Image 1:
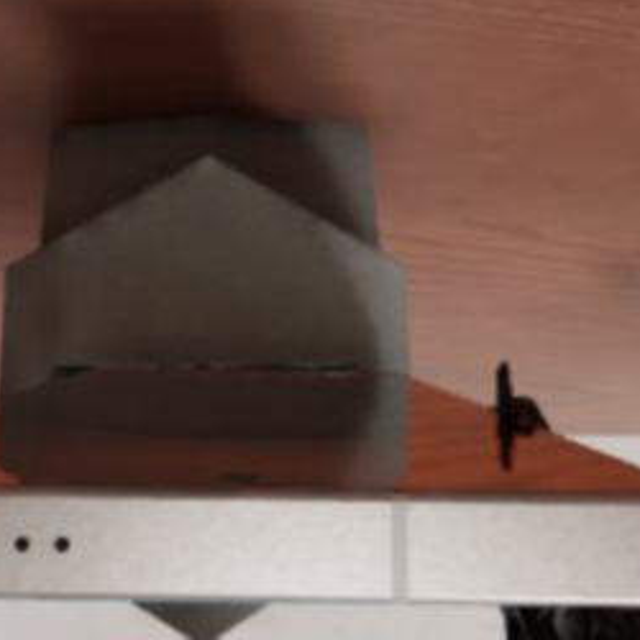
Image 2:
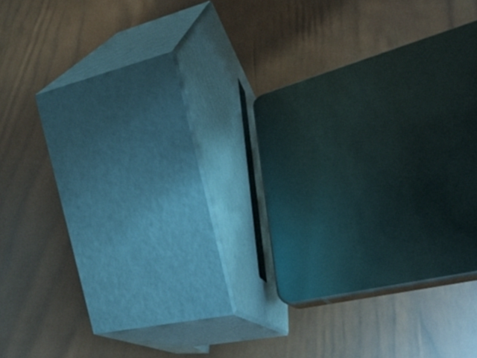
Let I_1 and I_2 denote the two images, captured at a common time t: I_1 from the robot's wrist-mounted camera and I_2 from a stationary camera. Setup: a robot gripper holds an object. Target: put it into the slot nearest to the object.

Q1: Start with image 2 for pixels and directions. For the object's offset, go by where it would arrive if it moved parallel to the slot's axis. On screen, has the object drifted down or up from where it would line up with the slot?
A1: Down
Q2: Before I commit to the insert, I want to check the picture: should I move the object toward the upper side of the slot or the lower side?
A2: Move it toward the upper side in the picture.
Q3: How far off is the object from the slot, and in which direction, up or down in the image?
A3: 9 mm down
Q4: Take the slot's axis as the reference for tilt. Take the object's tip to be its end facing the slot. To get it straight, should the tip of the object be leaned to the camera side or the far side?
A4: Lean it 4° to the camera side.
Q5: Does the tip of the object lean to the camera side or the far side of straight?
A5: It leans to the far side, by 4°.
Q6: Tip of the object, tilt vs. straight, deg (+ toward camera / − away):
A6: -4°
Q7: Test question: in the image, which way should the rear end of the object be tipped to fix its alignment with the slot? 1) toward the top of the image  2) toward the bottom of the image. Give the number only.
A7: 2
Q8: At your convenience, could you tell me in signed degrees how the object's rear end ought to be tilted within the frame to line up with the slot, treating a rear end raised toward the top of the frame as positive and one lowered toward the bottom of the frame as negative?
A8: -3°
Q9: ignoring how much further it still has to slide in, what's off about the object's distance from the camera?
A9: it's too close
